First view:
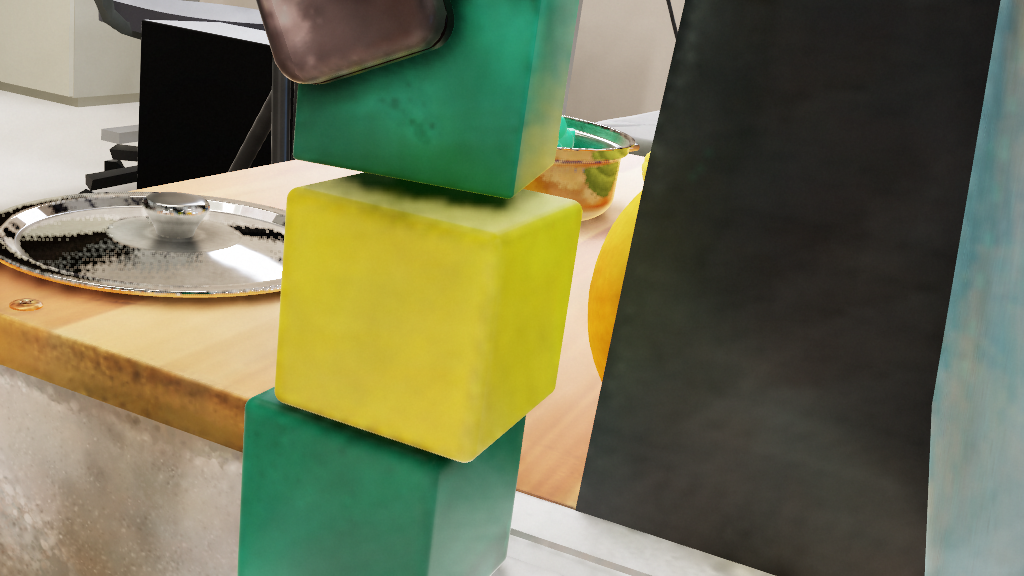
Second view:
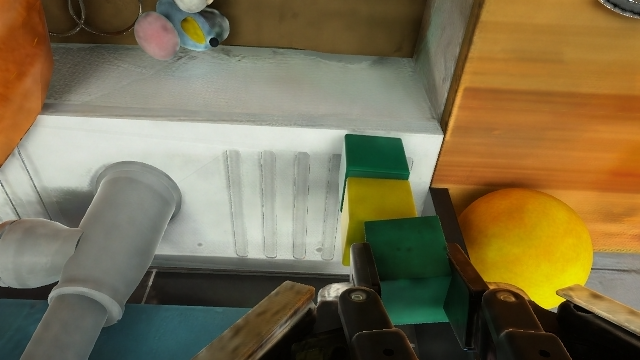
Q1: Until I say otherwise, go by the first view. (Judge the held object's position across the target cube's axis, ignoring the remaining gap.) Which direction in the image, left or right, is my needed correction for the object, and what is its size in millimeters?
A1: Right, 2.0 mm
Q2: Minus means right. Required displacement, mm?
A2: -2.0 mm
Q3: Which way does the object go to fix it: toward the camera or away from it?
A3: Toward the camera, 10.1 mm.
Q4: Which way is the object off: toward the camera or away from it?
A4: Away from the camera, 10.1 mm.
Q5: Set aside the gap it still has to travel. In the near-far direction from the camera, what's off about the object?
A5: It's too far from the camera.
